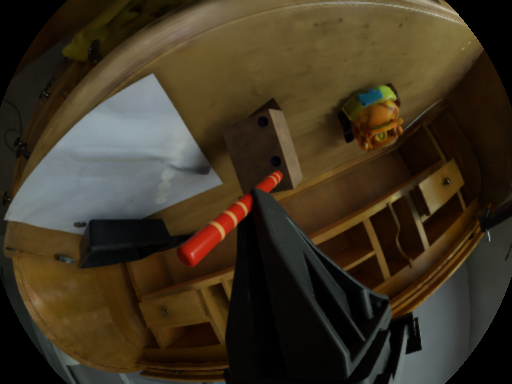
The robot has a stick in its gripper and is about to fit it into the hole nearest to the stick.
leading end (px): [277, 175]
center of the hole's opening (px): [275, 161]
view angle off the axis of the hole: 23°
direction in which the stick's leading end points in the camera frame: [0.41, -0.35, 0.84]
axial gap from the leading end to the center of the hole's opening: 19.9 mm
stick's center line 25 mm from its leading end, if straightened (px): [262, 188]
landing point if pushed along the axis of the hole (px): [286, 168]
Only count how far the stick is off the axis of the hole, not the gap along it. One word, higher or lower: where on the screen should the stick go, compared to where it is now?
higher
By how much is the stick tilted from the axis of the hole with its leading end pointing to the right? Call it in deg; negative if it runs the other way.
-1
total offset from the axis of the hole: 9.7 mm
